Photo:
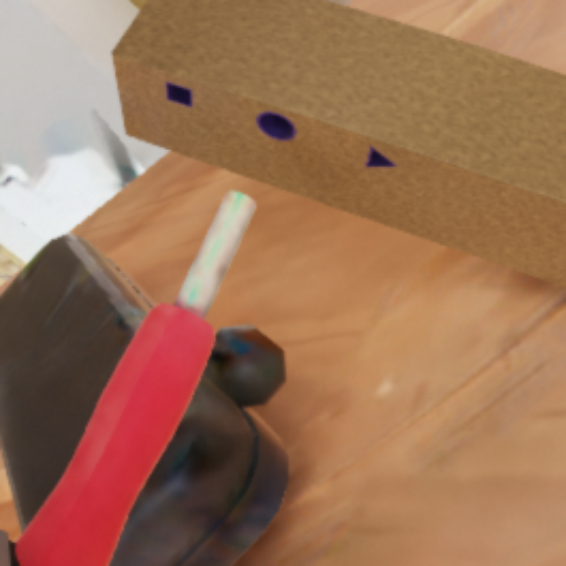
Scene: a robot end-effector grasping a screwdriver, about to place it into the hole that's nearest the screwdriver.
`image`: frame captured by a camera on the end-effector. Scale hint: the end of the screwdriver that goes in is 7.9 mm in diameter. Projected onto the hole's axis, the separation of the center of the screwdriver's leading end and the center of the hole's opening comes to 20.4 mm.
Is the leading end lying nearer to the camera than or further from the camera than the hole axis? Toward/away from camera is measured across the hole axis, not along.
Further
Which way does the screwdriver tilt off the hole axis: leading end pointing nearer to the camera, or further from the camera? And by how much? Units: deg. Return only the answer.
Nearer, 8°
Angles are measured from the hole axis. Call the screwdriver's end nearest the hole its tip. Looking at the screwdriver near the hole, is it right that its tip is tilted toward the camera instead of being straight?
Yes
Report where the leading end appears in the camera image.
[241, 199]
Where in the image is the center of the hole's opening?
[276, 126]
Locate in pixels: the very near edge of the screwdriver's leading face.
[244, 193]
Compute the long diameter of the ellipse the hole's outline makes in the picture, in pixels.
36 px
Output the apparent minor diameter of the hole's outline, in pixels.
21 px
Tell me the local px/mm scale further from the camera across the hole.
2.4
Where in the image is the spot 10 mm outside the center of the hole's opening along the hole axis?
[261, 157]
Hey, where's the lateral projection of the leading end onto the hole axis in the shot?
[244, 191]
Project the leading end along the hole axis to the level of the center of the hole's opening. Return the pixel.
[272, 134]
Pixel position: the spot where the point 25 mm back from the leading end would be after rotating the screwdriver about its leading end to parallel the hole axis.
[197, 288]
